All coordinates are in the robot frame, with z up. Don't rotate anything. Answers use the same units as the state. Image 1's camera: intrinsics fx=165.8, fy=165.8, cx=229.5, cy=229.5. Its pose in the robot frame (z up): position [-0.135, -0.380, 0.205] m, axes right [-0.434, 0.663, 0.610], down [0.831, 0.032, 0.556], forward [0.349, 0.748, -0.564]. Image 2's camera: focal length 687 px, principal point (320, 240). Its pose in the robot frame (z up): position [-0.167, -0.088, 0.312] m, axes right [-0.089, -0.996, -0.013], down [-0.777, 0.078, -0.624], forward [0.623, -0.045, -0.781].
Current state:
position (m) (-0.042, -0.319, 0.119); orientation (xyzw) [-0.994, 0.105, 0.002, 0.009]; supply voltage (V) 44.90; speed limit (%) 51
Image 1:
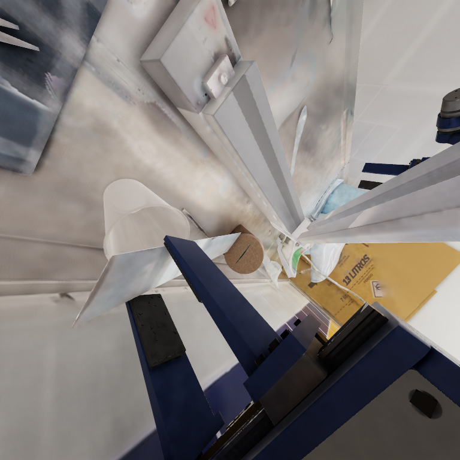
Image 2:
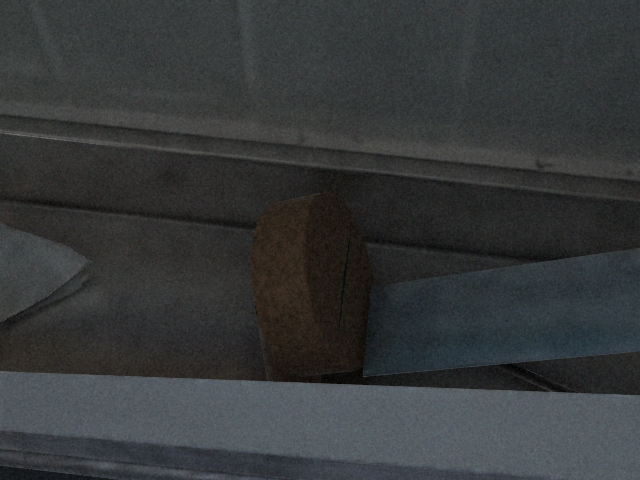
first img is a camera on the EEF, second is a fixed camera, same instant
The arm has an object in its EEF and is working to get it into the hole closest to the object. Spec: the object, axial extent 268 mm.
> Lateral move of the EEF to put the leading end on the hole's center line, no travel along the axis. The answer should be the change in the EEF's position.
(0.011, 0.010, 0.027)
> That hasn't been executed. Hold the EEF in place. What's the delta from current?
(0.000, 0.000, 0.000)
